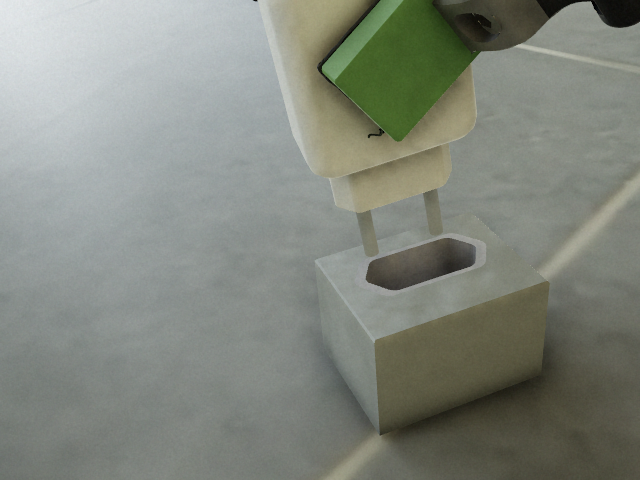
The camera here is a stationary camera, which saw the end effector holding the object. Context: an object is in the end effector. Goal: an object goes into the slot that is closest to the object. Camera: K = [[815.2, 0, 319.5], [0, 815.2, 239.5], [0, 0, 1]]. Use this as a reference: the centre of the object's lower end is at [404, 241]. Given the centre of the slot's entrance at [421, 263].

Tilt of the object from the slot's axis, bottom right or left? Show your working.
Bottom at [404, 241]
50 mm back along its center line: [372, 71]
If it were straight, that would be at [398, 65]
The difference has a component of 26.3 px left
At about 4.33 px/mm, that's 26.3 / 4.33 = 6.1 mm
Its upper end leans asin(6.1 / 50) = 7° that way, so its bottom points right
So: Right
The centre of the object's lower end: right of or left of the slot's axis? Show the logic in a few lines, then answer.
Bottom at [404, 241], slot at [421, 263]
Gap along the axis ≈ 10.6 mm
Pushed straight in, it lands at [405, 273]
Its miss has a component of 16.8 px left
Scale that way ≈ 3.64 px/mm
Offset = 16.8 / 3.64 = 4.6 mm
So: Left
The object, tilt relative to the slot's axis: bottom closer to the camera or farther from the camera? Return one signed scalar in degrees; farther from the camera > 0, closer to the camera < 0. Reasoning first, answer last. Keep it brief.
If it were straight, the object would be seen about 55° from end-on
It's seen about 53° from end-on
Its upper end leans 55 - 53 = 2° closer to the camera, so its bottom points farther from the camera
So: 2
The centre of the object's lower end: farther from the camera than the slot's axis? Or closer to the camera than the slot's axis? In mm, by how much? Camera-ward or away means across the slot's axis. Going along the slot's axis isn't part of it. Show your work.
Bottom at [404, 241], slot at [421, 263]
Gap along the axis ≈ 10.6 mm
Pushed straight in, it lands at [405, 273]
Its miss has a component of 9.9 px closer to the camera
Scale that way ≈ 2.16 px/mm
Offset = 9.9 / 2.16 = 4.6 mm
So: 4.6 mm closer
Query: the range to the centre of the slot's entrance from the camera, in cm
22.9 cm
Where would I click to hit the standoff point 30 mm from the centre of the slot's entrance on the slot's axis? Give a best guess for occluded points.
[420, 169]
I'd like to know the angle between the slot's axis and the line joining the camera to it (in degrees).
54
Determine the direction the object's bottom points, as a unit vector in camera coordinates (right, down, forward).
[0.21, 0.79, 0.58]
